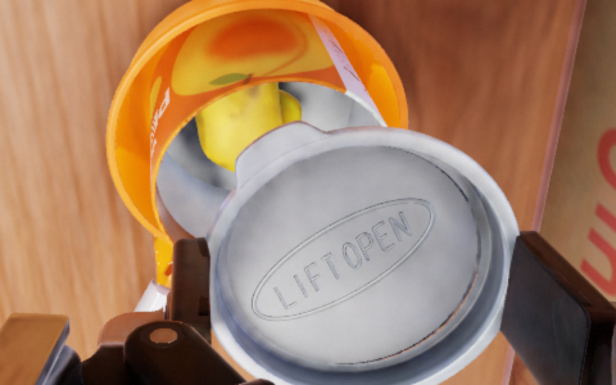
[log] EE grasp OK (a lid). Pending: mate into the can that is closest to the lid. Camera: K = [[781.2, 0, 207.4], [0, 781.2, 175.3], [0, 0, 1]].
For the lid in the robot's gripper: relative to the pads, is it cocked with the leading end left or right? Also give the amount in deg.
0°
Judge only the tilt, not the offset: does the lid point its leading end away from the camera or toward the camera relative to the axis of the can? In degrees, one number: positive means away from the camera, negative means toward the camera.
9
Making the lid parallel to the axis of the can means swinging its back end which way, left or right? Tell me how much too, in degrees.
right, 1°
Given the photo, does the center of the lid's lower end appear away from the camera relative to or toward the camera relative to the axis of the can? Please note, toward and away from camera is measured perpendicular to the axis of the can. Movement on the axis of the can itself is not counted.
toward
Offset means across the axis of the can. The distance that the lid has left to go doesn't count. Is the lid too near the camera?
Yes
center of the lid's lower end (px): x=351, y=257
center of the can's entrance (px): x=276, y=190
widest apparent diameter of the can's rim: 241 px
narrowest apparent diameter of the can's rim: 197 px
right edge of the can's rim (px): x=393, y=153
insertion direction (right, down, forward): [-0.07, -0.53, 0.85]
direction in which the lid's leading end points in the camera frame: [-0.01, -0.40, 0.92]
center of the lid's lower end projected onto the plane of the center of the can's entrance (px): x=320, y=173
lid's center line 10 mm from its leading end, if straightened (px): x=363, y=287
